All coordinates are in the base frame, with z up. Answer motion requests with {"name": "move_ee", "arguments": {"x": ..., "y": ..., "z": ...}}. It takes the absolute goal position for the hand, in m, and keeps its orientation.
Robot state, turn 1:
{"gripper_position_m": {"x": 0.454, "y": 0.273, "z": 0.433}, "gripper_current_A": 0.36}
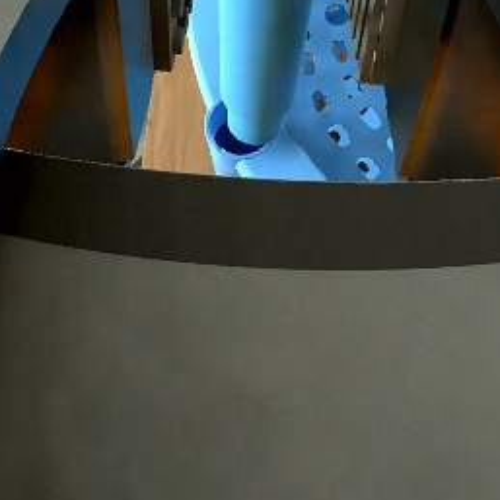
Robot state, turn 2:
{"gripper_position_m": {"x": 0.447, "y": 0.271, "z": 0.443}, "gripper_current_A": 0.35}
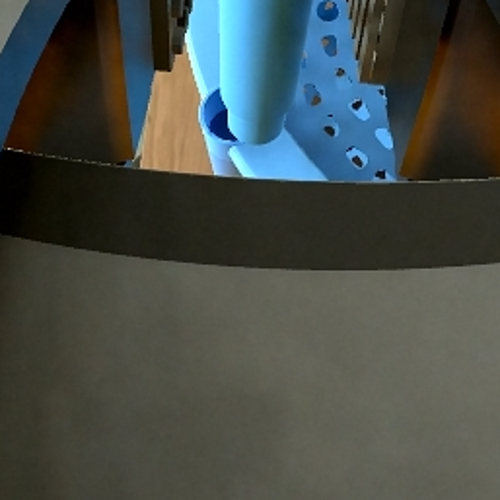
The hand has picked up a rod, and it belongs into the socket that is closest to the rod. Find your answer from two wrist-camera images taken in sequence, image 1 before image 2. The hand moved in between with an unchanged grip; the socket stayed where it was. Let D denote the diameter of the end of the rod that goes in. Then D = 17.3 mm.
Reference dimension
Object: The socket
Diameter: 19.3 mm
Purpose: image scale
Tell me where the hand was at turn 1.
{"x": 0.454, "y": 0.273, "z": 0.433}
